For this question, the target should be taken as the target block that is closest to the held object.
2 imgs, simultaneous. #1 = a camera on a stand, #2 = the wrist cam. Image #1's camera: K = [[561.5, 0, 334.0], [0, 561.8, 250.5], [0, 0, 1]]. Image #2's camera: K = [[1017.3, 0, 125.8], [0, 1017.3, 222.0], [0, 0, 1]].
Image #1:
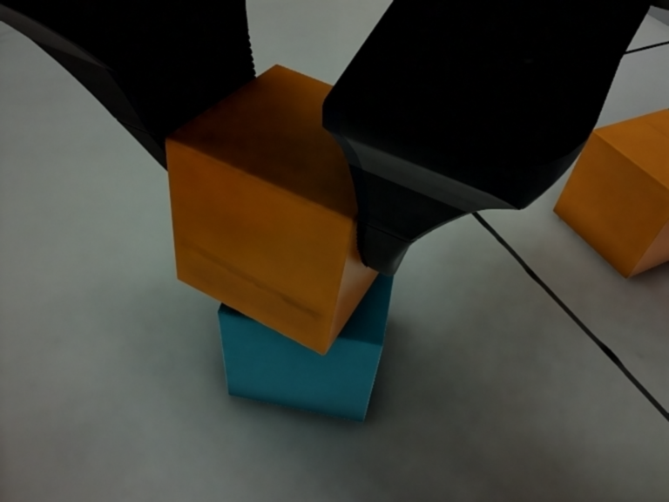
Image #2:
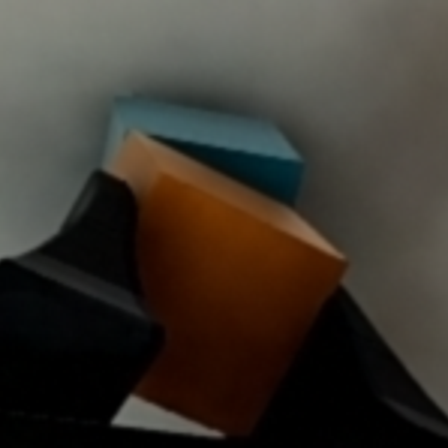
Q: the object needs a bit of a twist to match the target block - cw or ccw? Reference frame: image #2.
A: ccw
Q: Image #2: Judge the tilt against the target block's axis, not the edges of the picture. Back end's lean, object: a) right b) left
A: a
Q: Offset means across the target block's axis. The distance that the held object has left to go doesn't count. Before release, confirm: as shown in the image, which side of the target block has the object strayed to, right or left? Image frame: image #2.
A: Left
